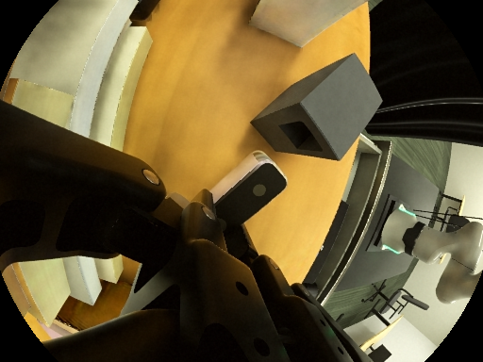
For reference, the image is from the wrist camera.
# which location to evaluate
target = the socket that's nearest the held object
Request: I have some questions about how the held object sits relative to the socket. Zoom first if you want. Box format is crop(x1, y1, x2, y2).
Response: crop(150, 80, 340, 270)
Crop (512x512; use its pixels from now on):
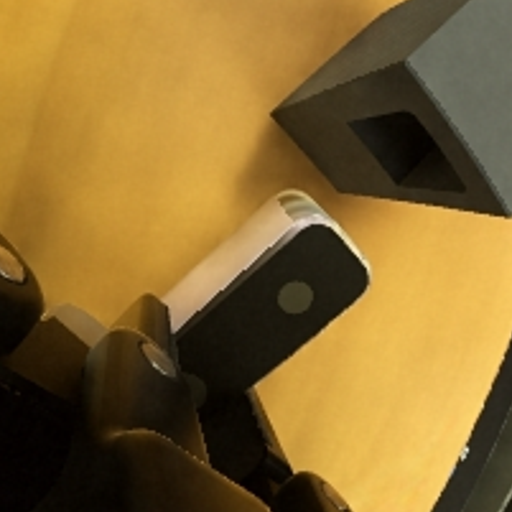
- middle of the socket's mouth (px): (403, 153)
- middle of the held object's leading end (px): (335, 224)
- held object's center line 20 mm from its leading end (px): (253, 296)
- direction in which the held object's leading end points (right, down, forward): [0.73, -0.65, -0.18]
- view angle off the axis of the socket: 66 degrees
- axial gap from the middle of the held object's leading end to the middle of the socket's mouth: 0.020 m
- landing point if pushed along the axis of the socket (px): (407, 150)
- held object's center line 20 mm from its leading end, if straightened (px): (257, 304)
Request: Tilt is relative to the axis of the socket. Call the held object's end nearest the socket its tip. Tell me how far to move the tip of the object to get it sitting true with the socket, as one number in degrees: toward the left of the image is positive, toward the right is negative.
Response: 4°
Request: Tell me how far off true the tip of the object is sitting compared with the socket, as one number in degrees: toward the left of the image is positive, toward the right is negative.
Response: -4°
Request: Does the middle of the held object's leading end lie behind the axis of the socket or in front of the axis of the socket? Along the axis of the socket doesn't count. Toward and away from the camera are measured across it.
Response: in front
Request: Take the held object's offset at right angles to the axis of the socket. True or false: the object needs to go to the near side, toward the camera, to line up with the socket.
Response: False
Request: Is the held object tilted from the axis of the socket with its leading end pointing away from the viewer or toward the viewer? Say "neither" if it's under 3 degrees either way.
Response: toward
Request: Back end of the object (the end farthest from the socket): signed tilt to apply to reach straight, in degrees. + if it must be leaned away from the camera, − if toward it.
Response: -11°
